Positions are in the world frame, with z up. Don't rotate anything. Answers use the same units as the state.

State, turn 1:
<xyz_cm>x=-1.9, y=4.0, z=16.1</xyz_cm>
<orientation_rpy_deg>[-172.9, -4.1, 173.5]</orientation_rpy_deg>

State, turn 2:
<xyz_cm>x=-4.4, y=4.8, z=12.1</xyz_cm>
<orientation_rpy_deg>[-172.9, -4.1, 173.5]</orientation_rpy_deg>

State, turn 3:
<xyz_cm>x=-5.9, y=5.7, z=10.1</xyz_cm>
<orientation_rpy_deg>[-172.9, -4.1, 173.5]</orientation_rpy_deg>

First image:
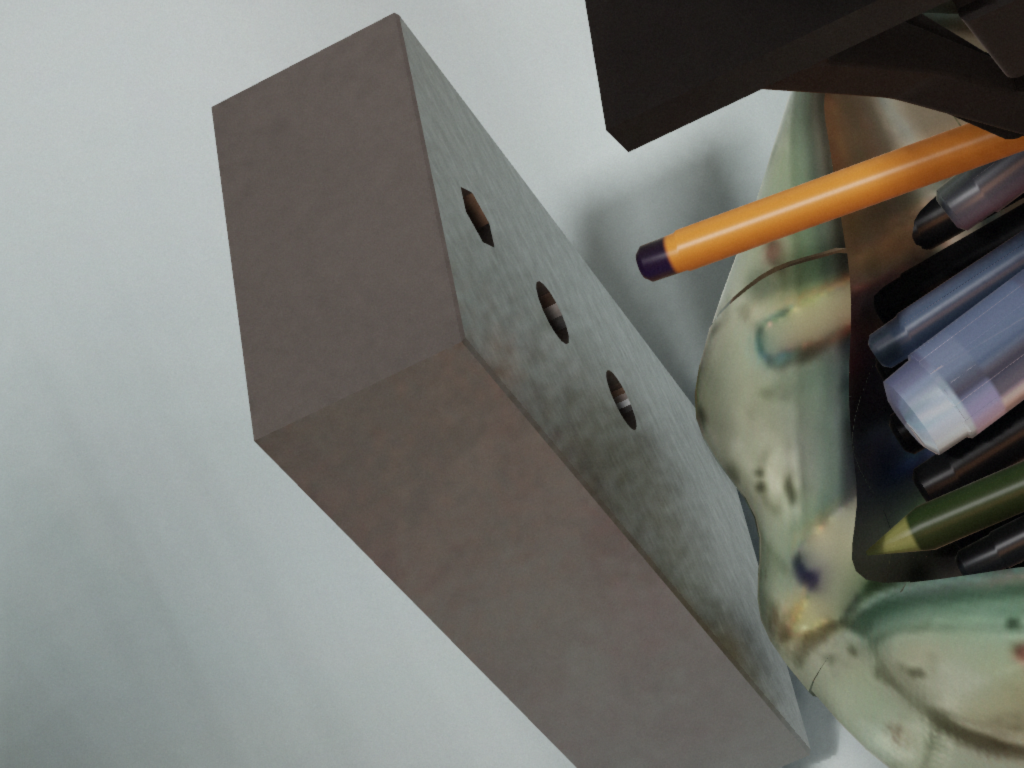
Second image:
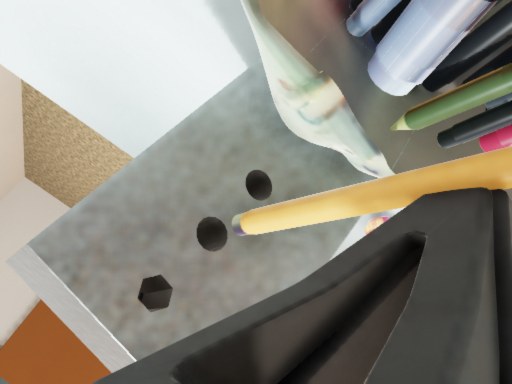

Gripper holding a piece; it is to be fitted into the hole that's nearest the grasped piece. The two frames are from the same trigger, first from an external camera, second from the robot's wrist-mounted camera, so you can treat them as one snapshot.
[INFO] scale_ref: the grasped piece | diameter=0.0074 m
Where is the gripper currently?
x=-5.9, y=5.7, z=10.1
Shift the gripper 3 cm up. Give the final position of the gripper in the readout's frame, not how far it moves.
x=-5.9, y=5.7, z=13.1
